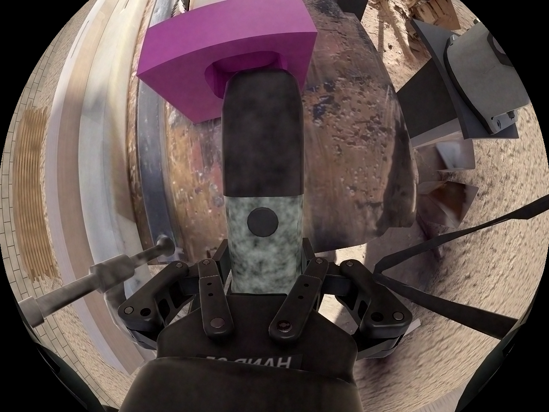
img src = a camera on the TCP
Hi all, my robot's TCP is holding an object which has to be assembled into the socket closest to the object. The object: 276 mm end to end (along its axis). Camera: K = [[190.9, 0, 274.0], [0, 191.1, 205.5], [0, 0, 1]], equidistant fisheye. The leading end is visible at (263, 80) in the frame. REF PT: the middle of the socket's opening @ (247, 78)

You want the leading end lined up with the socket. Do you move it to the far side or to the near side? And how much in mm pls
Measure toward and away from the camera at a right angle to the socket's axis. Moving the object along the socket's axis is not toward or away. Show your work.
Leading end at (263, 80), socket at (247, 78)
Gap along the axis ≈ 6.0 mm
Pushed straight in, it lands at (261, 74)
Its miss has a component of 1.6 px to the near side
Scale that way ≈ 0.7 px/mm
Offset = 1.6 / 0.7 = 2.3 mm
Answer: 2.3 mm to the far side

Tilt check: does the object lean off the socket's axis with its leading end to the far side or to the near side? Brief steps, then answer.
If it were straight, the object would be seen about 56° from end-on
It's seen about 65° from end-on
Its tail end leans 65 - 56 = 9° to the far side, so its leading end points to the near side
Answer: near side

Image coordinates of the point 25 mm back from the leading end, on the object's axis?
(263, 109)

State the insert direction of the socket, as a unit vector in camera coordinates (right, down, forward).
[-0.16, -0.99, -0.06]

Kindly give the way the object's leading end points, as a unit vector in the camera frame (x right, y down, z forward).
[-0.01, -0.98, -0.22]

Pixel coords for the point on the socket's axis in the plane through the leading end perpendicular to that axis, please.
(248, 84)

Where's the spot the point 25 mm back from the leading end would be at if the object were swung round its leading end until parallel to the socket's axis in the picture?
(267, 107)
